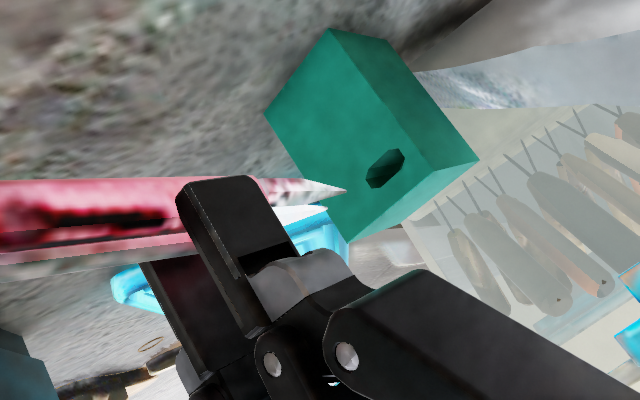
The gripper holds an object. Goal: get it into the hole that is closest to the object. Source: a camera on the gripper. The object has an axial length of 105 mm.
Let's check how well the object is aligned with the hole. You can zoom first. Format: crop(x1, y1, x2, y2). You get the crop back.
crop(260, 80, 490, 310)
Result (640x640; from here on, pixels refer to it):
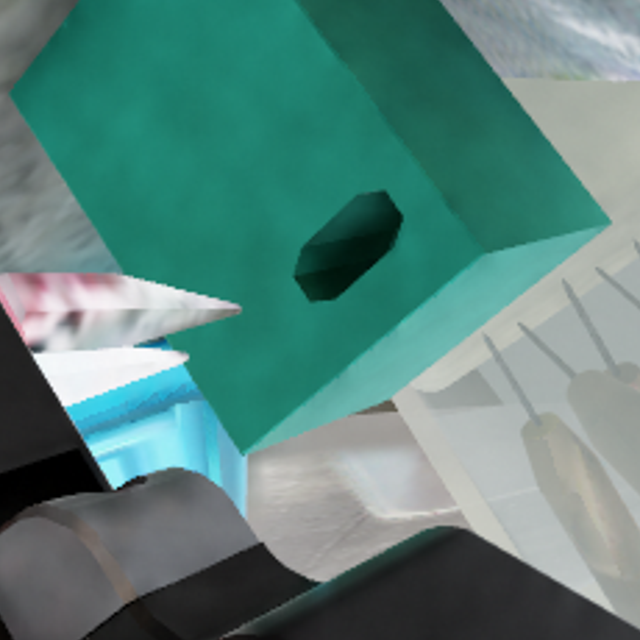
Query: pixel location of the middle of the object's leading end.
[212, 333]
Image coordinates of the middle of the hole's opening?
[346, 247]
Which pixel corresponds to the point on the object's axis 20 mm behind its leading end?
[99, 342]
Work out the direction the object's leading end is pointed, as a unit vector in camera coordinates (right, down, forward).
[0.67, -0.05, 0.74]
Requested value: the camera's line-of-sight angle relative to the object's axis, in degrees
40.4
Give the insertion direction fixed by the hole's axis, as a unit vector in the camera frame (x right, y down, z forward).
[0.62, -0.15, 0.77]
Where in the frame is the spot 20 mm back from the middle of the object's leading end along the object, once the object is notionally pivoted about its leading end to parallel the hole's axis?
[108, 360]
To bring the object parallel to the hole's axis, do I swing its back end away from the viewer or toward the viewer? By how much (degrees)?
2.2° toward
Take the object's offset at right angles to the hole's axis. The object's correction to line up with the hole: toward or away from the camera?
Away
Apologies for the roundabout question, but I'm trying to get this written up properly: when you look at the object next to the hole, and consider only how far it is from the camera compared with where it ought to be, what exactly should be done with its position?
Move it farther from the camera
